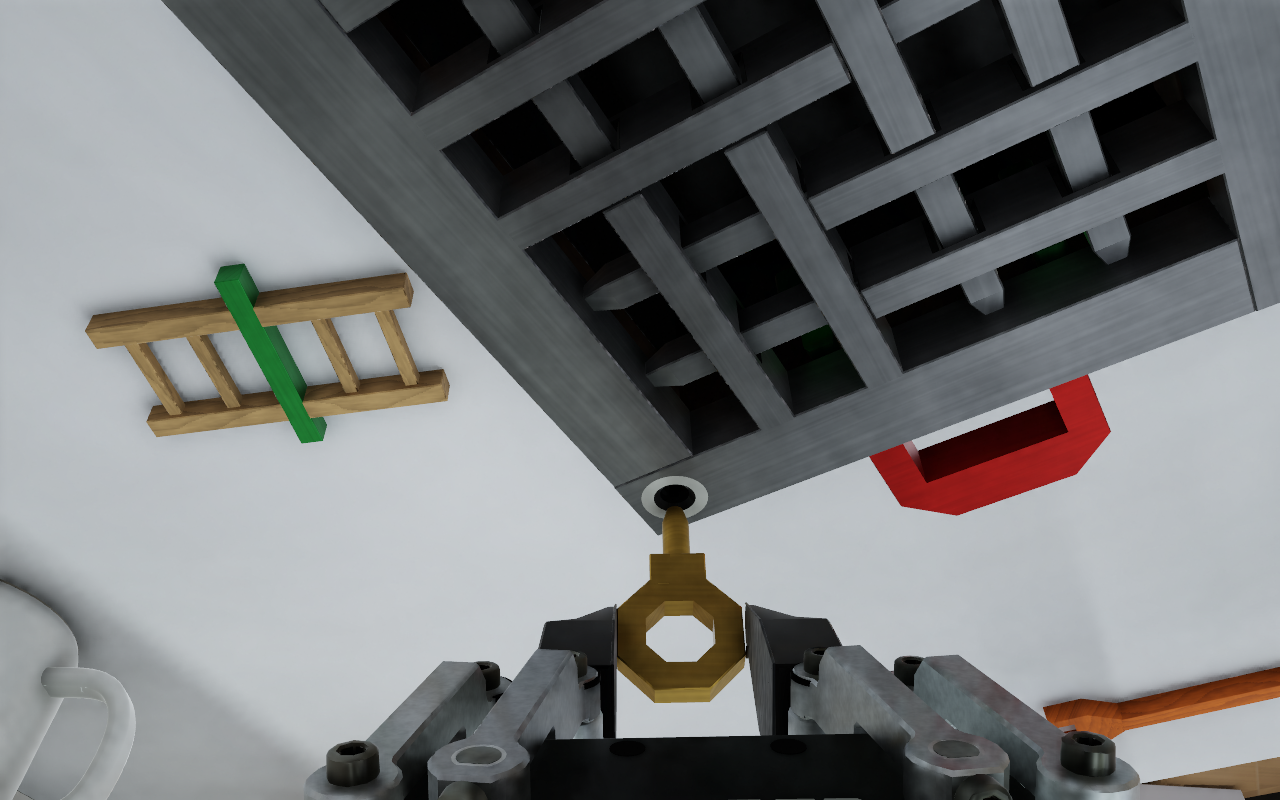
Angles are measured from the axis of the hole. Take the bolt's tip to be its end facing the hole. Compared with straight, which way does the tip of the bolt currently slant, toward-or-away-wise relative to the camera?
Toward the camera

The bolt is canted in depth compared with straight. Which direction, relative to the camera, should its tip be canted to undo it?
Away from the camera

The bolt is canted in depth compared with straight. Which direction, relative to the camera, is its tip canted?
Toward the camera

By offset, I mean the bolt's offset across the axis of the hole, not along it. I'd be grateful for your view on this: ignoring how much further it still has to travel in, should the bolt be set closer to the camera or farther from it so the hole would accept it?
closer

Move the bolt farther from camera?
No
